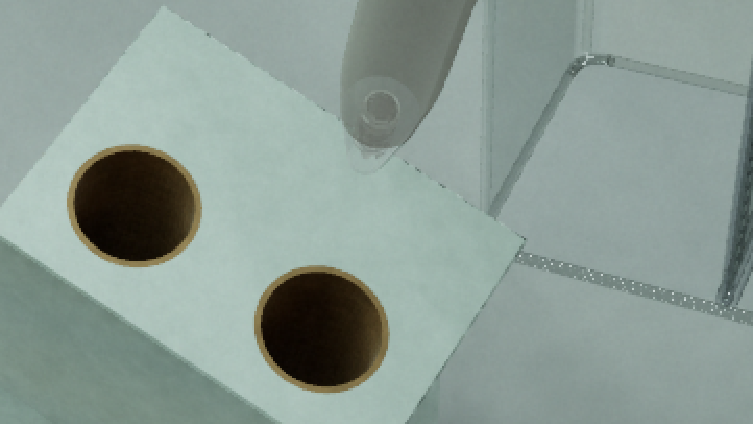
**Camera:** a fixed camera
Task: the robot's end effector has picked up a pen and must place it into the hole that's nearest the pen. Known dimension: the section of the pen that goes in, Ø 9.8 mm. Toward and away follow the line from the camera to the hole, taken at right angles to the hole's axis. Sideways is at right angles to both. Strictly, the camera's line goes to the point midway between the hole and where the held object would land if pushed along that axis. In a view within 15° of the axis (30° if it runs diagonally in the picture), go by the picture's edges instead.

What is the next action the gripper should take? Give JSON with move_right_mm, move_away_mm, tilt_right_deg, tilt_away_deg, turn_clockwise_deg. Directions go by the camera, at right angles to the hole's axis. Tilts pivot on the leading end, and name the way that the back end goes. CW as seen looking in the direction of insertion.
{"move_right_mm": 3.7, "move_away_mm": -6.0, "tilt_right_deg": 3, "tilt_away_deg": 5, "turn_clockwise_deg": 0}
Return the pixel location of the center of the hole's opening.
[321, 328]
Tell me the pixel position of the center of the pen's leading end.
[364, 160]
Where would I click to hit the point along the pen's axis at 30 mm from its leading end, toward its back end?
[406, 31]
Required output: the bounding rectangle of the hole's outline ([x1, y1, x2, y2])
[261, 271, 382, 386]
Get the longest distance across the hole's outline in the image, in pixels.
124 px
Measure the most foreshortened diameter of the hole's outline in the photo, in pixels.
112 px
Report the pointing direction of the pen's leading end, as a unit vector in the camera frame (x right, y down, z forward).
[-0.06, 0.35, 0.93]
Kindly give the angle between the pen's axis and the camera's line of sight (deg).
24°
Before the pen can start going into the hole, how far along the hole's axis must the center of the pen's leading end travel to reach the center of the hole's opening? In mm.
29.0 mm
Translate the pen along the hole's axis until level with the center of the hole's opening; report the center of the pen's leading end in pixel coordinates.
[313, 272]
